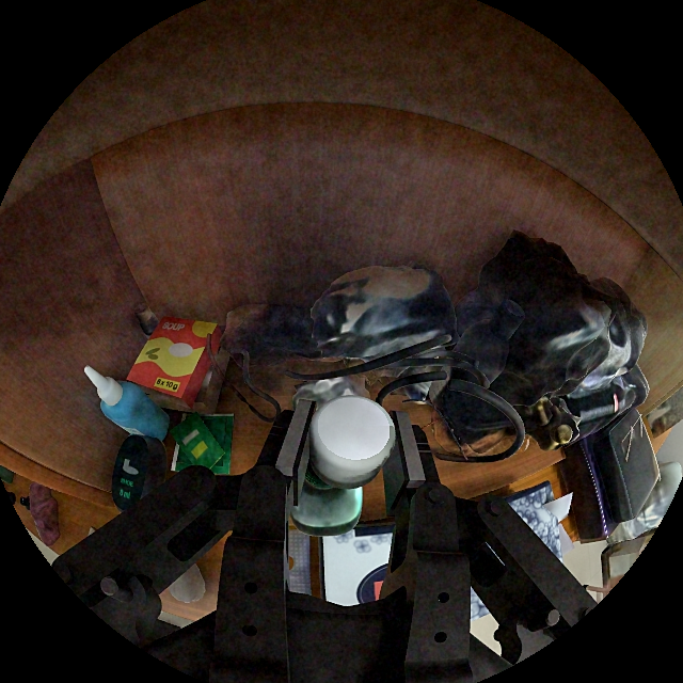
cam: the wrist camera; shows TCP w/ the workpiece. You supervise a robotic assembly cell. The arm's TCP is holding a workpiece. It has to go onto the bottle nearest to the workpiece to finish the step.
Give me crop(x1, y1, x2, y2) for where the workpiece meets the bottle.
crop(290, 370, 450, 530)
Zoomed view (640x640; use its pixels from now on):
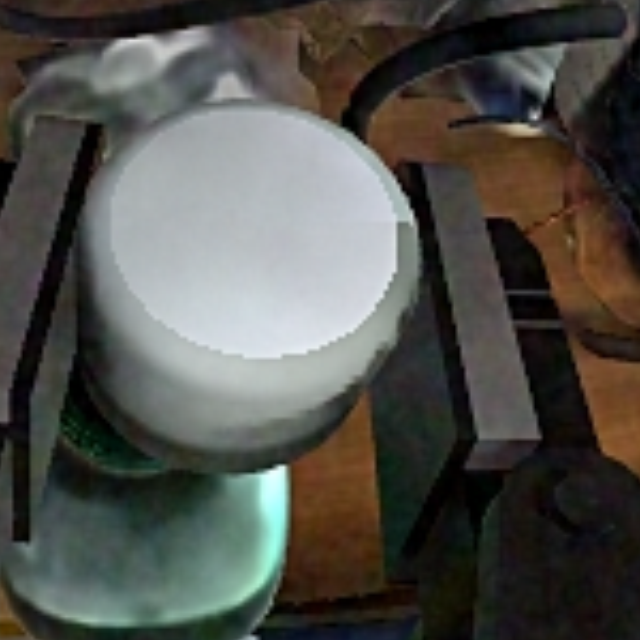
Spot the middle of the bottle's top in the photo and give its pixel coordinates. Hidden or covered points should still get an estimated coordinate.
(136, 355)
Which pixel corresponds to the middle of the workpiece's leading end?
(223, 337)
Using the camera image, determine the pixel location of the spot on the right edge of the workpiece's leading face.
(368, 337)
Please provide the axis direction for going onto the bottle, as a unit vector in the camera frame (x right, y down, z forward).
[-0.07, 0.63, 0.77]
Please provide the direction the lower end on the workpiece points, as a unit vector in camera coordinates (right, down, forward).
[-0.10, 0.76, 0.64]
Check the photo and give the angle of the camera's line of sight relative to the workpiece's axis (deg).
25
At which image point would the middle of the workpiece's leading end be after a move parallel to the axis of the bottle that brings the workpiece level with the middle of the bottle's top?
(217, 354)
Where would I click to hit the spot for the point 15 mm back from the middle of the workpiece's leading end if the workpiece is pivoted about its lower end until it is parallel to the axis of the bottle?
(238, 299)
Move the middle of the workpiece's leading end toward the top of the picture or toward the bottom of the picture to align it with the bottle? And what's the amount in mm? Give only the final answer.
0.3 mm down
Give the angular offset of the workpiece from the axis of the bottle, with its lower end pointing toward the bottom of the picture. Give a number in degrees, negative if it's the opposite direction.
10
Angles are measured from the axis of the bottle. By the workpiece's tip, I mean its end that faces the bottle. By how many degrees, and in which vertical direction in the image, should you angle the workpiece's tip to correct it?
10° up
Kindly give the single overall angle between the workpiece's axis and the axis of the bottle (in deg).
11
